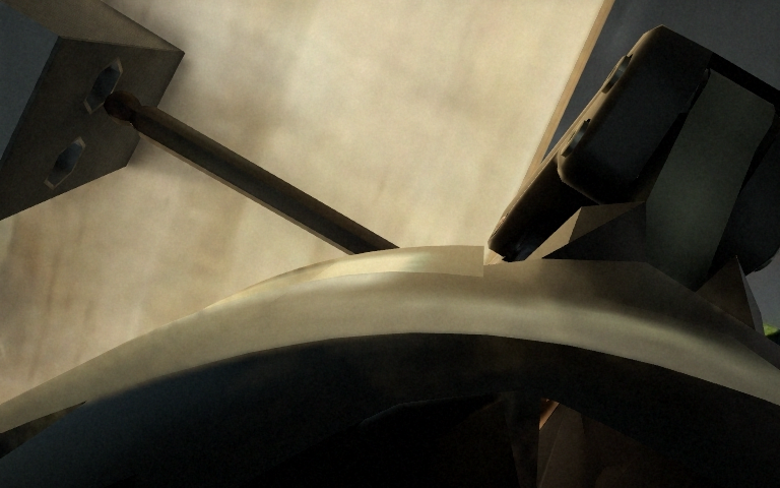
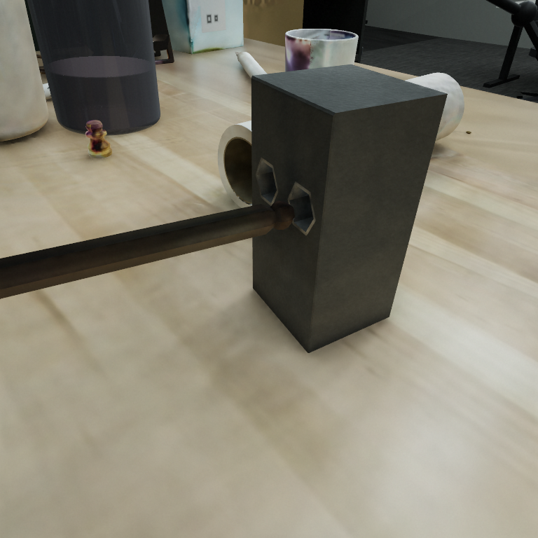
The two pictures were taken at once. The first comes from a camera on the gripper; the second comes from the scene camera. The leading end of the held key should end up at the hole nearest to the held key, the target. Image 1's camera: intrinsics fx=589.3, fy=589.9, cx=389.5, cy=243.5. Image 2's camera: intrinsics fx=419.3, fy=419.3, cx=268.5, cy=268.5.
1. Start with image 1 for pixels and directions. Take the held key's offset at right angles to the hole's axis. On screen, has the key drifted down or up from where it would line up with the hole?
Down
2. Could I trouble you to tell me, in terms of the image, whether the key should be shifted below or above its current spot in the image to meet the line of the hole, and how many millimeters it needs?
Above, 2.5 mm
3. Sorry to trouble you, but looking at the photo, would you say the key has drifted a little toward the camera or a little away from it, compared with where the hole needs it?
away
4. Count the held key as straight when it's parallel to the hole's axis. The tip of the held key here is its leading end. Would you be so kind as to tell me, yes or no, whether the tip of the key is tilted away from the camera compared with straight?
Yes
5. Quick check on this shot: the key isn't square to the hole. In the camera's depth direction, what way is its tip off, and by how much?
Away from the camera, 4°
